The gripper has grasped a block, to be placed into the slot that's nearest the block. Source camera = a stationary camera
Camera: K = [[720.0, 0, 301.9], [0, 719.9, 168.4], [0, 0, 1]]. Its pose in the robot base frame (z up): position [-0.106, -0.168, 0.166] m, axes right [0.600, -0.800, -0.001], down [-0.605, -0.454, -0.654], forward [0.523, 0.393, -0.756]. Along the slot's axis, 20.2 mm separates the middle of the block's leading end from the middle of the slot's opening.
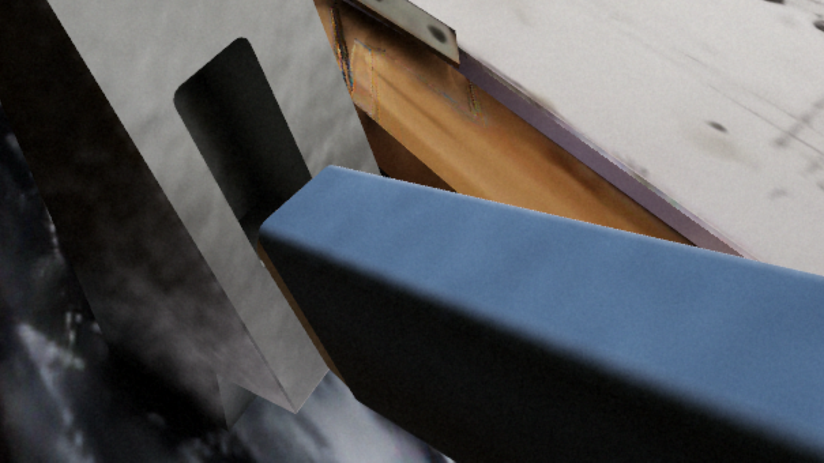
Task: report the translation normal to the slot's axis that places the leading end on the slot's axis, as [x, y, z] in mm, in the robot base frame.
[11.3, 5.5, 11.6]
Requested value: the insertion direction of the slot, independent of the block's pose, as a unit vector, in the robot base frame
[0.00, 0.90, -0.43]
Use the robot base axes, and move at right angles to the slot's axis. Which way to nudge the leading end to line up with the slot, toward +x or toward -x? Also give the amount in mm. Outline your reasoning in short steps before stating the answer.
Move toward the bottom of the picture ≈ -16.9 mm, along [-0.77, -0.27, -0.58]
Move further from the camera ≈ -2.6 mm, along [0.64, -0.33, -0.69]
x: -16.9 × -0.77 + -2.6 × 0.64 = 11.3 mm
Answer: +x, 11.3 mm
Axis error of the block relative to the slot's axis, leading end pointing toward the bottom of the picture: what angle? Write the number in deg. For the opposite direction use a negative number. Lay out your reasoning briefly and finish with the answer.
Leading end at (328, 280)
50 mm back along its center line: (624, 410)
If it were straight, that would be at (663, 386)
The difference has a component of 25.2 px toward the bottom of the picture
At about 9.42 px/mm, that's 25.2 / 9.42 = 2.7 mm
Its back end leans asin(2.7 / 50) = 3° that way, so its leading end points toward the top of the picture
Answer: -3
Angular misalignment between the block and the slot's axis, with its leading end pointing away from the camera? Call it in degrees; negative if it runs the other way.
+10
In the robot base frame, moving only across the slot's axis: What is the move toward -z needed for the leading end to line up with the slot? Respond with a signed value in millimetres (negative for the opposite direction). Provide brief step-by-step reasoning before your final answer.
Move toward the bottom of the picture ≈ -16.9 mm, along [-0.77, -0.27, -0.58]
Move further from the camera ≈ -2.6 mm, along [0.64, -0.33, -0.69]
z: -16.9 × -0.58 + -2.6 × -0.69 = 11.6 mm
Answer: -11.6
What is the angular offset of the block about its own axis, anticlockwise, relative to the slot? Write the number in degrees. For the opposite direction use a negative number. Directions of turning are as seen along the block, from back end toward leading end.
0
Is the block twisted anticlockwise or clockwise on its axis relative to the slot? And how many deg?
0°
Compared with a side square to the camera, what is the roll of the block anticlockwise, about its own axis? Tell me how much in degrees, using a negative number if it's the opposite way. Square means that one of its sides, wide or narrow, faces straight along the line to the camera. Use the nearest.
-29
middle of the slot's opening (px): (256, 158)
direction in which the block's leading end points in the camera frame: [-0.58, -0.14, 0.80]
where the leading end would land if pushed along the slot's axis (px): (243, 253)
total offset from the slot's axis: 17.1 mm
